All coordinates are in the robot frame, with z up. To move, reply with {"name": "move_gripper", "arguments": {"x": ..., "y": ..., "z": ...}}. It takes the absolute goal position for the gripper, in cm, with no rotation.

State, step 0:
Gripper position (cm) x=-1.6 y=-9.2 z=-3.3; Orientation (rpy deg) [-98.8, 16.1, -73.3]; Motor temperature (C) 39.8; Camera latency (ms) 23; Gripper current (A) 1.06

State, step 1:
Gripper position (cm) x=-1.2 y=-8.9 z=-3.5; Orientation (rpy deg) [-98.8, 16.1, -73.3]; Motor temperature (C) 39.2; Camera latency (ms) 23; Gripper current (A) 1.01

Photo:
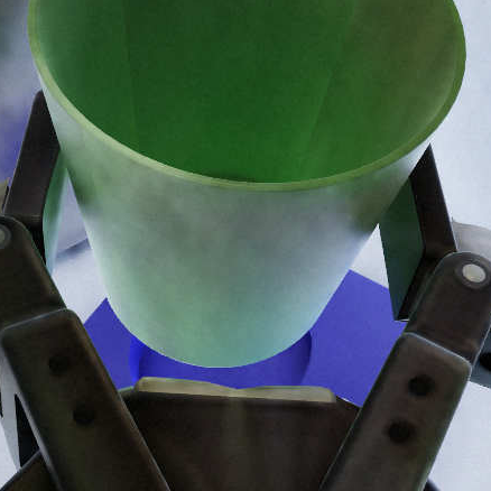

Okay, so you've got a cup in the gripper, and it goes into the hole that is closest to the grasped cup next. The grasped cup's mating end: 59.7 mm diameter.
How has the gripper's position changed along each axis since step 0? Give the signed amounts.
x=0.4 y=0.3 z=-0.2

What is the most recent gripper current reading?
1.01 A

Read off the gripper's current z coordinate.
-3.5 cm

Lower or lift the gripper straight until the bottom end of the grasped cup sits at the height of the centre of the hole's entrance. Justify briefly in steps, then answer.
Now at x=-1.2 y=-8.9 z=-3.5
Move by x=0.0 y=0.0 z=-7.7
x: -1.2 + 0.0 = -1.2
y: -8.9 + 0.0 = -8.9
z: -3.5 - 7.7 = -11.2
So: {"name": "move_gripper", "arguments": {"x": -1.2, "y": -8.9, "z": -11.2}}
